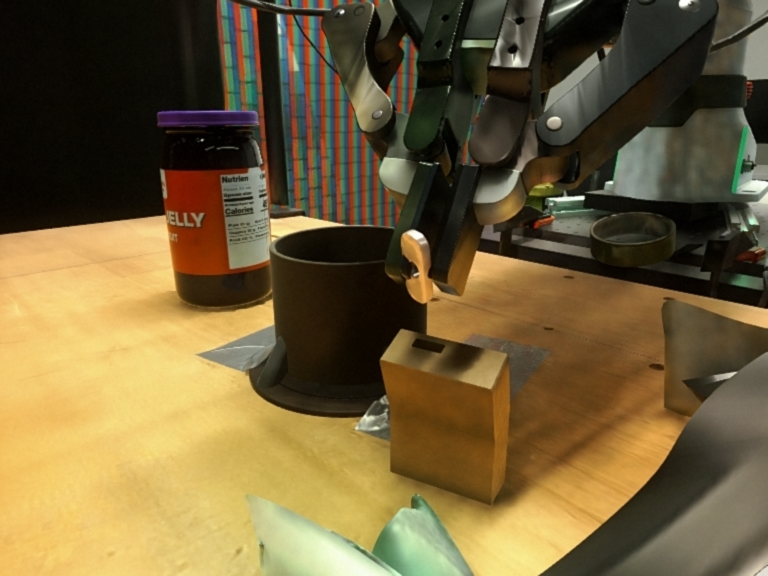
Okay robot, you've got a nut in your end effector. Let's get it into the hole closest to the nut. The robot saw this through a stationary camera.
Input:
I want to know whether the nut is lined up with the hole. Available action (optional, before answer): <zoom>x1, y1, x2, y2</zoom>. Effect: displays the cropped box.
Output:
<zoom>370, 210, 540, 380</zoom>
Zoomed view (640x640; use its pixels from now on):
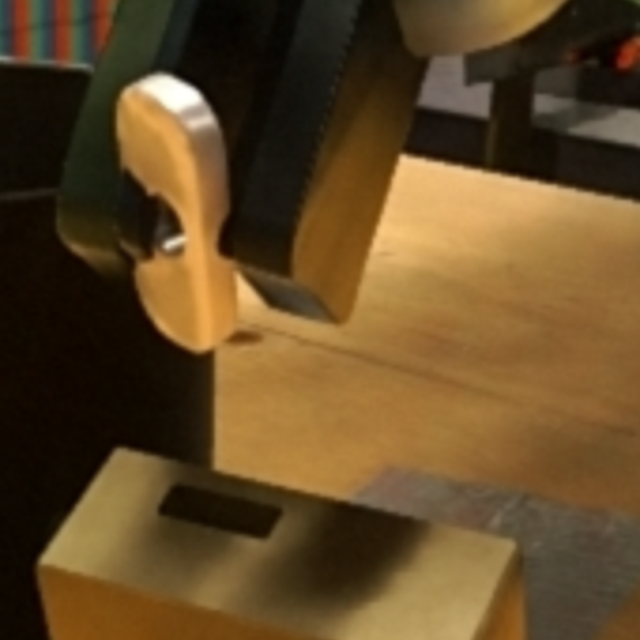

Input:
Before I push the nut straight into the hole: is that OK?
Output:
No. Roll the nut 25° counterclockwise, as seen from its back end. Then slide it straight in.

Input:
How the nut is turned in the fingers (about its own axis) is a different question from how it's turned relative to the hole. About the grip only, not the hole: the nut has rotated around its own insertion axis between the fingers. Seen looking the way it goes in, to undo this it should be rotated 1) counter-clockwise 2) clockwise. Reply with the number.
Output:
1

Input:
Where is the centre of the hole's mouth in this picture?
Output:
(219, 511)

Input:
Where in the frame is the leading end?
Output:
(190, 336)

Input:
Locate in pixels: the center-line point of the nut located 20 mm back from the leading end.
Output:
(169, 132)

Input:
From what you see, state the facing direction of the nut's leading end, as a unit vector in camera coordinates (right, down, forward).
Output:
[0.12, 0.80, 0.59]

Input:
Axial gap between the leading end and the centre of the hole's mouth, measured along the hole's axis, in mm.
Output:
20.2 mm

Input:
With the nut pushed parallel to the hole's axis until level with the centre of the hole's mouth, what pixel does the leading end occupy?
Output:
(215, 513)
